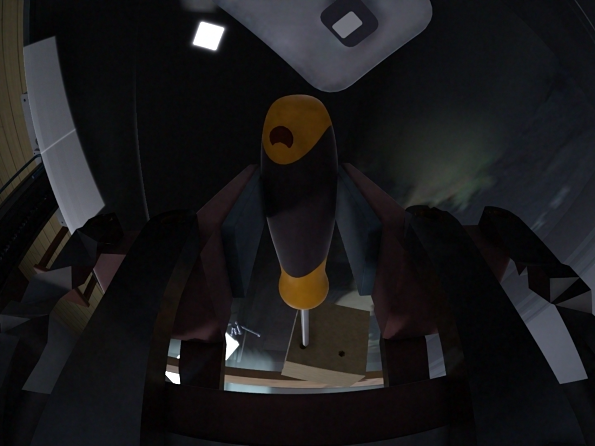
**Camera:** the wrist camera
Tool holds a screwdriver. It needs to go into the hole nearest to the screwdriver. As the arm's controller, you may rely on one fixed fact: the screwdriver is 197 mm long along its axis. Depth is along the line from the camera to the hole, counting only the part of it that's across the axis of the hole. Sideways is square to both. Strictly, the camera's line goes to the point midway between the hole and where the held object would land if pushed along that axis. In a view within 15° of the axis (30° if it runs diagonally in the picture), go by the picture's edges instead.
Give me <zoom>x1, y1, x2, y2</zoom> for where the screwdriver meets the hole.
<zoom>240, 300, 340, 400</zoom>
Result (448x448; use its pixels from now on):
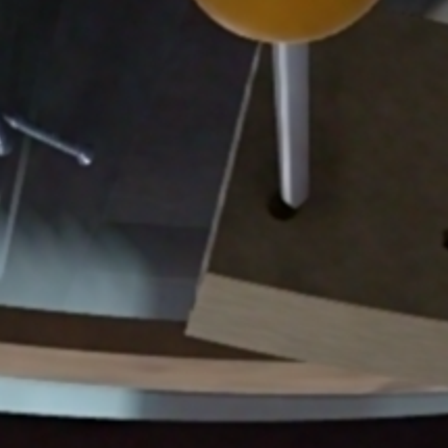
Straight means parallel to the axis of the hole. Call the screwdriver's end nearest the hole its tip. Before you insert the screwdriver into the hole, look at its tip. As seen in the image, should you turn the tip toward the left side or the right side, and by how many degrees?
The left side, 9 degrees
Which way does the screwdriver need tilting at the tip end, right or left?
Left
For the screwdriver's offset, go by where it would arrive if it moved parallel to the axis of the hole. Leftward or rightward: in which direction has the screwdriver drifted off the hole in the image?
Rightward
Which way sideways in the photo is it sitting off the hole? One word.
right
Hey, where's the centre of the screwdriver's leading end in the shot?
(295, 203)
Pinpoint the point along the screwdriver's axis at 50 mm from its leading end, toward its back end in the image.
(292, 89)
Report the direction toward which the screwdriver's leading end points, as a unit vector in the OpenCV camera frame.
[0.03, 0.75, 0.66]
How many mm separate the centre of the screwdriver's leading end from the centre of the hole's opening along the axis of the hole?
2 mm
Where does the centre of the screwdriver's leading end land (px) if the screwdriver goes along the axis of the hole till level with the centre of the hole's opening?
(294, 206)
